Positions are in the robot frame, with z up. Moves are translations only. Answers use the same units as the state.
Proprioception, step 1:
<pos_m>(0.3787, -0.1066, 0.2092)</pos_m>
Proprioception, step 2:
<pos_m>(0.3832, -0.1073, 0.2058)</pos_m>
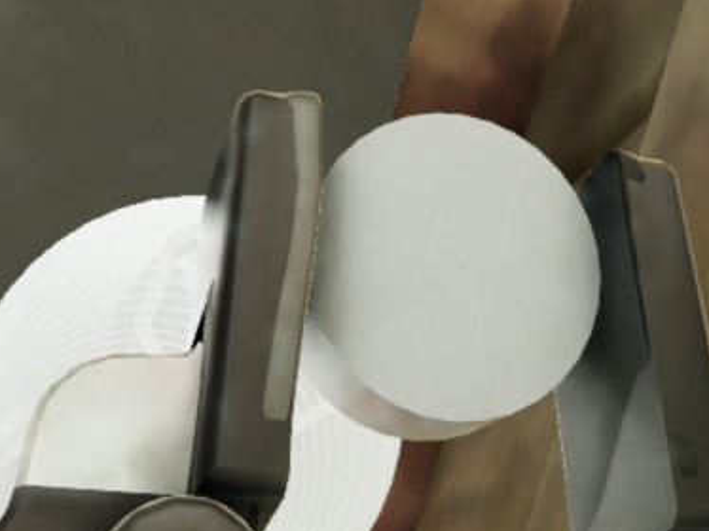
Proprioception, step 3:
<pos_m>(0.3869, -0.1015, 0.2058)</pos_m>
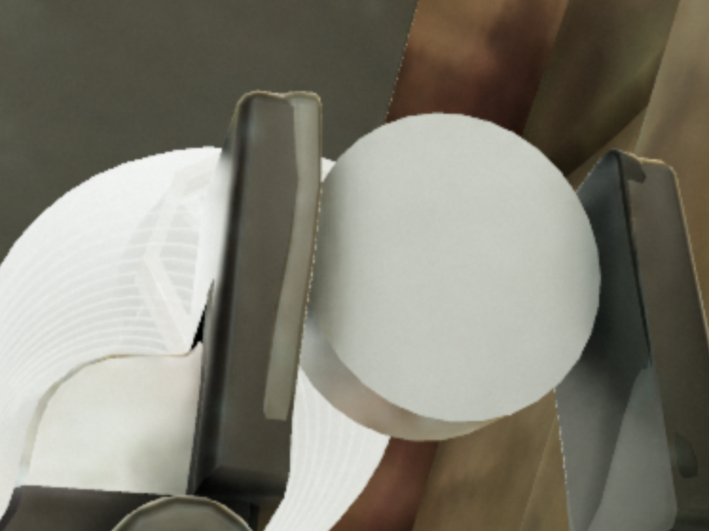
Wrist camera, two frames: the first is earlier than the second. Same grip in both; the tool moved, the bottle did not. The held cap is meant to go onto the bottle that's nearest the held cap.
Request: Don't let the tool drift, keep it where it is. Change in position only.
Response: (0.0000, 0.0000, 0.0000)
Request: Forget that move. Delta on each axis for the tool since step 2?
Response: (0.0037, 0.0058, 0.0000)
